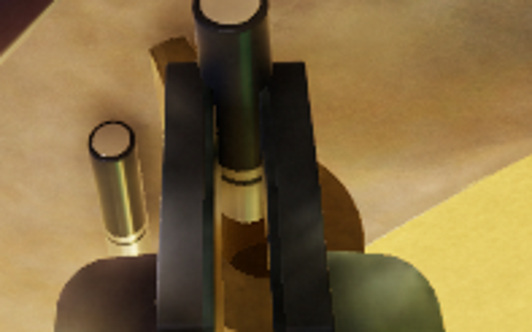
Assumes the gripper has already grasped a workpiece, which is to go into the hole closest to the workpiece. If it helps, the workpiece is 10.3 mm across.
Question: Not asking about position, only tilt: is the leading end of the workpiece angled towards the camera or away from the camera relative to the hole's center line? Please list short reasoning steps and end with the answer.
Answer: If it were straight, the workpiece would be seen about 31° from end-on
It's seen about 32° from end-on
Its back end leans 32 - 31 = 1° away from the camera, so its leading end points towards the camera
Answer: Towards

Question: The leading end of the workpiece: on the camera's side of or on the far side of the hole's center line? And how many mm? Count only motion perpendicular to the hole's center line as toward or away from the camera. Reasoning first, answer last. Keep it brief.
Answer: Leading end at (246, 196), hole at (261, 232)
Gap along the axis ≈ 3.8 mm
Pushed straight in, it lands at (247, 209)
Its miss has a component of 23.2 px away from the camera
Scale that way ≈ 5.91 px/mm
Offset = 23.2 / 5.91 = 3.9 mm
Answer: 3.9 mm to the far side

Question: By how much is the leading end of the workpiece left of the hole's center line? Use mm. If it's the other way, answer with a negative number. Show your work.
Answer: Leading end at (246, 196), hole at (261, 232)
Gap along the axis ≈ 3.8 mm
Pushed straight in, it lands at (247, 209)
Its miss has a component of 12.7 px left
Scale that way ≈ 6.26 px/mm
Offset = 12.7 / 6.26 = 2.0 mm
Answer: 2.0
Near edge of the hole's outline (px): (265, 277)
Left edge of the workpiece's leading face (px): (214, 198)
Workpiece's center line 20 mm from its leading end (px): (239, 118)
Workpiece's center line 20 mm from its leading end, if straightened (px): (239, 121)
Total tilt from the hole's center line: 2°
